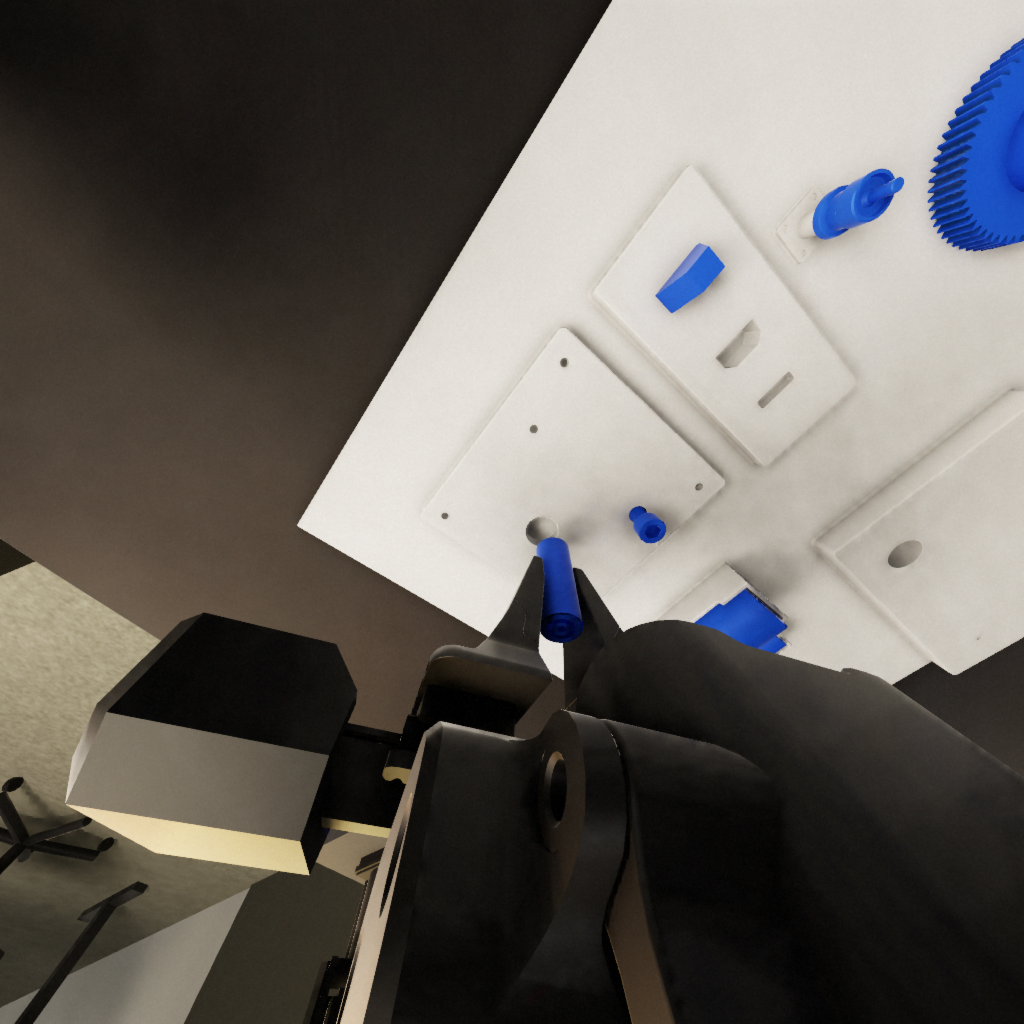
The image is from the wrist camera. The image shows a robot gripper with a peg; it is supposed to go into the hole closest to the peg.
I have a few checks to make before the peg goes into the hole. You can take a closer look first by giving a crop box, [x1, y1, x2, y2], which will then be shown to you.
[460, 510, 630, 680]
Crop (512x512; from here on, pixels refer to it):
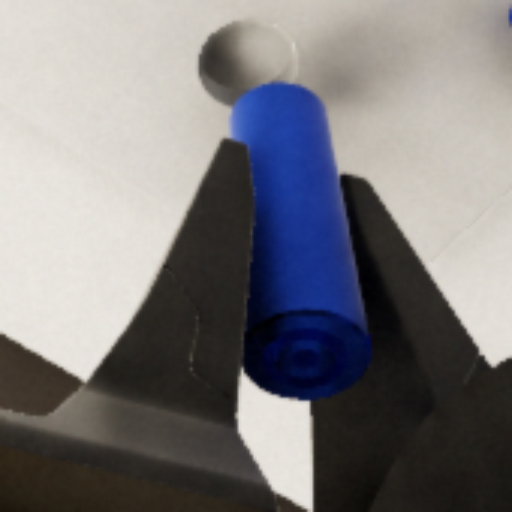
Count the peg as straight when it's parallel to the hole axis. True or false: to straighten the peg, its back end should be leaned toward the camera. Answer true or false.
true
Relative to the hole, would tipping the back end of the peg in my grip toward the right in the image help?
Yes
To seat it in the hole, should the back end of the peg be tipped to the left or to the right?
right
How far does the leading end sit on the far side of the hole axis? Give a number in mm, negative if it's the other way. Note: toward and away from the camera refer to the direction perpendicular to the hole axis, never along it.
5
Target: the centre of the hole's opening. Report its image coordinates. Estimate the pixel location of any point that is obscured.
(248, 65)
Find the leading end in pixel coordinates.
(278, 121)
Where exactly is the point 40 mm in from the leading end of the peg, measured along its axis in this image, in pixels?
(299, 305)
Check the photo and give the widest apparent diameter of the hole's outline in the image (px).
100 px
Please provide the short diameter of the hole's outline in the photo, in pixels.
87 px
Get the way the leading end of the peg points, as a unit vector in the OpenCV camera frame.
[0.04, -0.50, 0.86]
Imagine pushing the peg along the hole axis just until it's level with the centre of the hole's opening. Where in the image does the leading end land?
(269, 88)
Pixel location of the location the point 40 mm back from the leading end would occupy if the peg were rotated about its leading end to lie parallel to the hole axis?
(319, 279)
